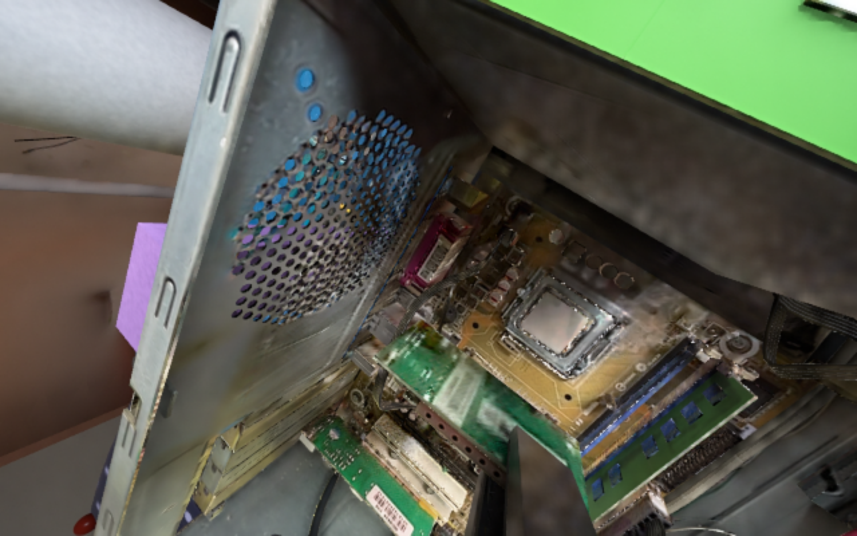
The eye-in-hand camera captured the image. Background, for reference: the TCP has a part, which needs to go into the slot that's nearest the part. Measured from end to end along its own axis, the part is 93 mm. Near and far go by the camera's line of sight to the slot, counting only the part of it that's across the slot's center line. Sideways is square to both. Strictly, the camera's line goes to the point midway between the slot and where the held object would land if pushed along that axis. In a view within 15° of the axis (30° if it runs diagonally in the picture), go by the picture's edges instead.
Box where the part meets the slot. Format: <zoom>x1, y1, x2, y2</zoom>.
<zoom>100, 110, 510, 520</zoom>
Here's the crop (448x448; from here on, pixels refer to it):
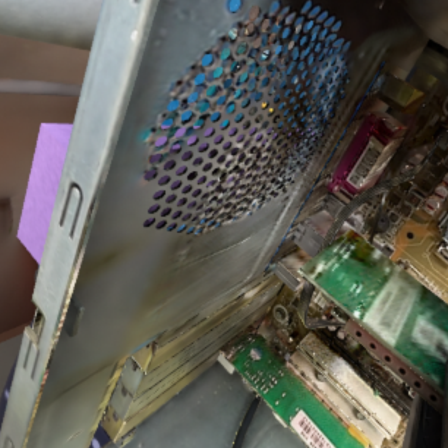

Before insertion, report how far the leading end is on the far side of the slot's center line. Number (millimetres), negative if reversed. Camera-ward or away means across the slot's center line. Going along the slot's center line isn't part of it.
-1.9

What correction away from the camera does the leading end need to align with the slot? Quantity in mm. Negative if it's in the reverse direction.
1.9

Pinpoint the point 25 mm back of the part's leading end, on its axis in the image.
(370, 291)

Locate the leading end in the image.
(323, 252)

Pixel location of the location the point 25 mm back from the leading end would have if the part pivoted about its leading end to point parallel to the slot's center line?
(369, 292)

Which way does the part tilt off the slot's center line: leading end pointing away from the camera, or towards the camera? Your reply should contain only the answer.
Towards

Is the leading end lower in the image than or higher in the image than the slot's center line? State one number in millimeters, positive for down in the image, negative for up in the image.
-2.7

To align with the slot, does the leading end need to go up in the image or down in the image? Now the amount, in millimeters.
2.7 mm down

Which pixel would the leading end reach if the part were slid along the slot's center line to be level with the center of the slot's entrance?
(227, 169)

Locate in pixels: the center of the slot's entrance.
(224, 174)

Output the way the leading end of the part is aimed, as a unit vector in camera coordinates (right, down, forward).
[-0.79, -0.57, 0.22]

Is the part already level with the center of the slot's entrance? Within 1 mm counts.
No
